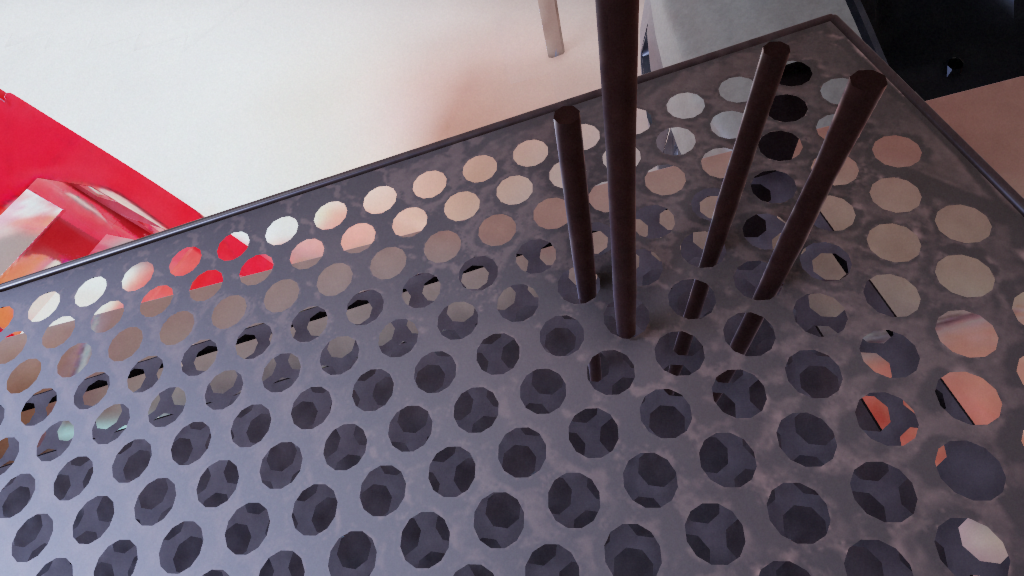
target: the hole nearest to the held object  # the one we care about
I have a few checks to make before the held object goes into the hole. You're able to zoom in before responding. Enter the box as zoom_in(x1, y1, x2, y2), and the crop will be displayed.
zoom_in(490, 240, 710, 460)
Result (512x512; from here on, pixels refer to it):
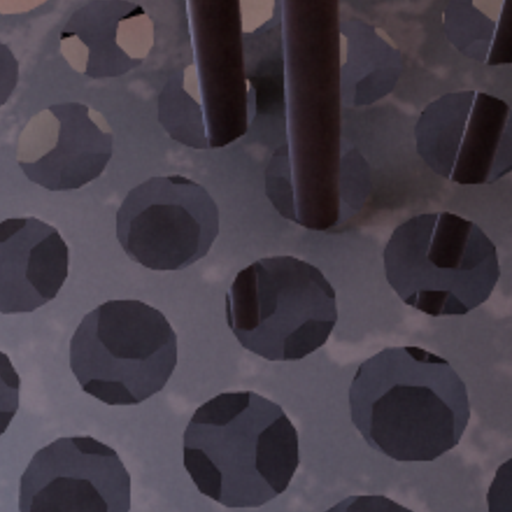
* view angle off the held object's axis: 24°
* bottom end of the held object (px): [317, 210]
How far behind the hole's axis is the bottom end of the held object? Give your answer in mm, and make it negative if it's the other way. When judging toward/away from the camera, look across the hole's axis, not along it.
-3.0
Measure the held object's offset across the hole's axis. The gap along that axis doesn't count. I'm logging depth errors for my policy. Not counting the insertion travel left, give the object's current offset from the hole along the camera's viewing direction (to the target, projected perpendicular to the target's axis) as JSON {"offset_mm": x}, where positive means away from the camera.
{"offset_mm": -3.0}
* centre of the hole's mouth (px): [316, 179]
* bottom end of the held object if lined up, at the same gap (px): [316, 173]
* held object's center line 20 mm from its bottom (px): [315, 76]
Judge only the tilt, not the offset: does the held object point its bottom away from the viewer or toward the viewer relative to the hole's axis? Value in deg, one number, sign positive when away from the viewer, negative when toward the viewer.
2
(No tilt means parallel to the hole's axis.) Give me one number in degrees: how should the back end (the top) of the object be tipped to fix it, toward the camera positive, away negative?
-2°
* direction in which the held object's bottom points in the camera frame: [0.19, 0.47, 0.86]
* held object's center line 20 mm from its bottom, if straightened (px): [312, 68]
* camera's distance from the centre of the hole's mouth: 9.7 cm
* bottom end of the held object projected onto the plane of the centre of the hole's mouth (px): [317, 216]
